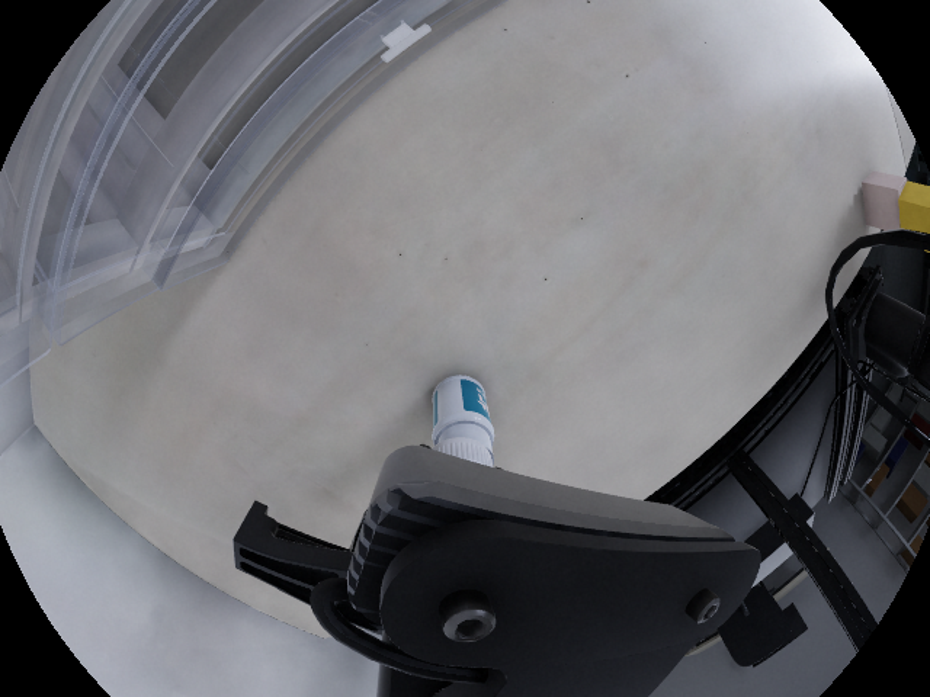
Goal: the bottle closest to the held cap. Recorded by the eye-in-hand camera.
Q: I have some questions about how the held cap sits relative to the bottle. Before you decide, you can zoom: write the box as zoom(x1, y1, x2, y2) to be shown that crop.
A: zoom(390, 390, 540, 540)
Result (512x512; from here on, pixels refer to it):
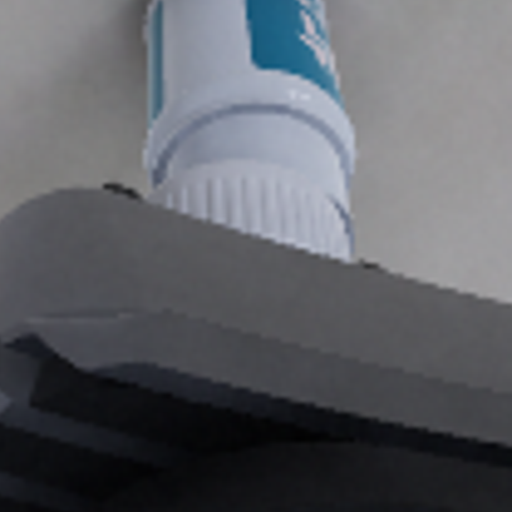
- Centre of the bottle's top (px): [260, 247]
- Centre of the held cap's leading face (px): [234, 246]
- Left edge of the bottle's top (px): [166, 256]
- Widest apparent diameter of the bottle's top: 190 px
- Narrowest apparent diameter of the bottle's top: 135 px
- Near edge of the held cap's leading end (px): [225, 158]
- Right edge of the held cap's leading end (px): [345, 235]
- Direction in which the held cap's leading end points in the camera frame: [-0.07, -0.37, 0.93]
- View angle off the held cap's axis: 41 degrees
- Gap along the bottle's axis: 1 mm
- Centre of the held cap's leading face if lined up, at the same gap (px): [261, 253]
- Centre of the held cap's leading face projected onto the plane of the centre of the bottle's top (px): [234, 240]
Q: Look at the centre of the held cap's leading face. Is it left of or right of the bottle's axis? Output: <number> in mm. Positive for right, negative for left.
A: -4
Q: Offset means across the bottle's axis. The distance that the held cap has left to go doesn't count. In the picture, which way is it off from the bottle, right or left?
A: left
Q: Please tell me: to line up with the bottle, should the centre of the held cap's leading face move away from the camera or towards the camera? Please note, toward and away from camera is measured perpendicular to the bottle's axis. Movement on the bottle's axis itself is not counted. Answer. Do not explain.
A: Away
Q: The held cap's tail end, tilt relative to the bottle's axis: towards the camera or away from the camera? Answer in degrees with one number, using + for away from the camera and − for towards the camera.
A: -3
